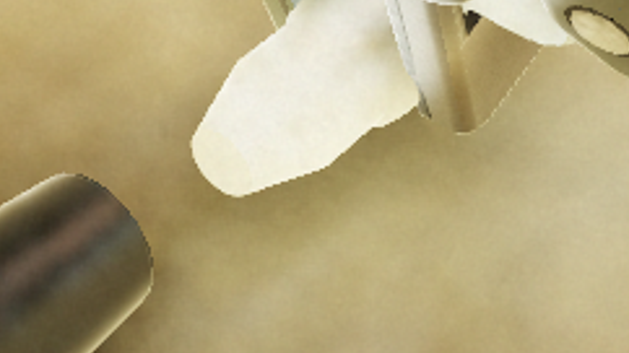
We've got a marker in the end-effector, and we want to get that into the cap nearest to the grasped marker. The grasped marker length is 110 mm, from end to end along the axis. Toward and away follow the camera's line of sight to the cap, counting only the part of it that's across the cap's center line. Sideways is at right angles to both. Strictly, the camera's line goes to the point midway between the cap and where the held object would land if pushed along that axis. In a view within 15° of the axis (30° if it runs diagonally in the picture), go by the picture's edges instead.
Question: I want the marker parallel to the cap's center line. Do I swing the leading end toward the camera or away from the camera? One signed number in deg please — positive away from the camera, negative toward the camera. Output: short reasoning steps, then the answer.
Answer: Leading end at (221, 163)
20 mm back along its center line: (340, 65)
If it were straight, that would be at (335, 74)
The difference has a component of 9.8 px toward the camera
At about 6.32 px/mm, that's 9.8 / 6.32 = 1.6 mm
Its back end leans asin(1.6 / 20) = 5° that way, so its leading end points away from the camera
Answer: -5
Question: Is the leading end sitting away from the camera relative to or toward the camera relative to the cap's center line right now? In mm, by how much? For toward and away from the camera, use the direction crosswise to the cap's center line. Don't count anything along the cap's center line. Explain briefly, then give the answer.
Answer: Leading end at (221, 163), cap at (95, 239)
Gap along the axis ≈ 15.3 mm
Pushed straight in, it lands at (120, 241)
Its miss has a component of 18.4 px toward the camera
Scale that way ≈ 5.43 px/mm
Offset = 18.4 / 5.43 = 3.4 mm
Answer: toward, 3.4 mm
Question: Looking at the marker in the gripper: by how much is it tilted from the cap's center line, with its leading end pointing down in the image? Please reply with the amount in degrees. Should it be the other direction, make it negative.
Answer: +1
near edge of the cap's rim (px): (127, 214)
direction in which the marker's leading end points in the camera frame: [-0.70, 0.50, -0.51]
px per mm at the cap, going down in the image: 10.3
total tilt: 5°
